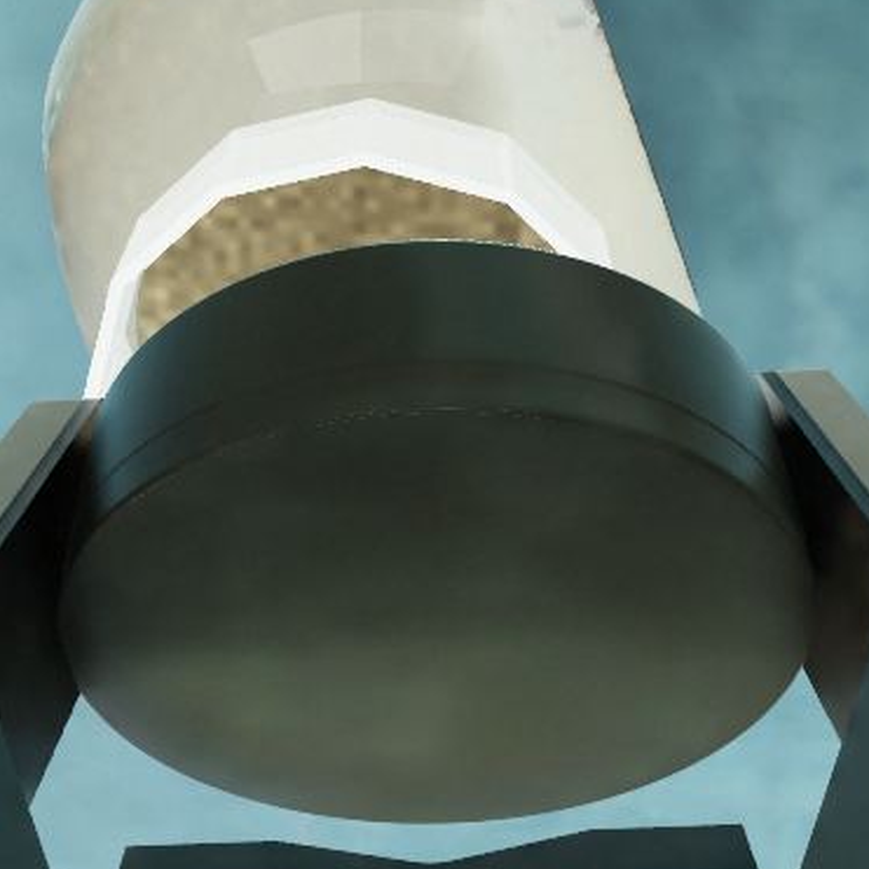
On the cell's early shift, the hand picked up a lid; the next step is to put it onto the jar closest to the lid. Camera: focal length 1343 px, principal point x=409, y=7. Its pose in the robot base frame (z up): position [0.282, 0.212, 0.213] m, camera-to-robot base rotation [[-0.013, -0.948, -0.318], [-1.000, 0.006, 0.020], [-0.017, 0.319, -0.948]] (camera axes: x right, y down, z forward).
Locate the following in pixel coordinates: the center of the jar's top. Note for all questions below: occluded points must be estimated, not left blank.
x=364, y=411
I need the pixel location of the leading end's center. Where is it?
x=432, y=479
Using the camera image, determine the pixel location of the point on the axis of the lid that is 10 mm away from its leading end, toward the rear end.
x=435, y=576
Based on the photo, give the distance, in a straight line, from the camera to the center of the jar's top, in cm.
14.5 cm
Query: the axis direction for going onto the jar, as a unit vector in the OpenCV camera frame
[0.02, -0.32, 0.95]
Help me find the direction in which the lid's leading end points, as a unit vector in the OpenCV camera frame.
[-0.01, -0.58, 0.82]
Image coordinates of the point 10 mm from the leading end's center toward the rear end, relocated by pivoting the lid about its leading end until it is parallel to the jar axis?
x=432, y=553
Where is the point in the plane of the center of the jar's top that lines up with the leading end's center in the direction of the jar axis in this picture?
x=432, y=412
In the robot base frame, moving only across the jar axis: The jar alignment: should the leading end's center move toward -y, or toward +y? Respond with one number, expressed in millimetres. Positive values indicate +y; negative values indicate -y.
7.1
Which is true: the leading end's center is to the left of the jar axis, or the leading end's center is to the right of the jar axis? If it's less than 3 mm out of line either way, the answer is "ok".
right
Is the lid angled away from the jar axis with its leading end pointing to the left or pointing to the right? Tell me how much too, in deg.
left, 2°
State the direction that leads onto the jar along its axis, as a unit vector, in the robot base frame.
[0.00, 0.00, -1.00]
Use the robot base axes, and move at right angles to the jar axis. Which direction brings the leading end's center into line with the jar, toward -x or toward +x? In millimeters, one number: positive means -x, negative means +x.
-0.2
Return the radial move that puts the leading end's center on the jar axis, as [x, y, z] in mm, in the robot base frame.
[0.2, 7.1, 0.0]
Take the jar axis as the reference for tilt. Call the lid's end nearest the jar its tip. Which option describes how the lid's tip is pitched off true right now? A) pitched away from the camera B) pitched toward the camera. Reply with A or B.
B
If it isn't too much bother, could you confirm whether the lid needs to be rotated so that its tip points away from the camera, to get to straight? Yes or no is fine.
Yes
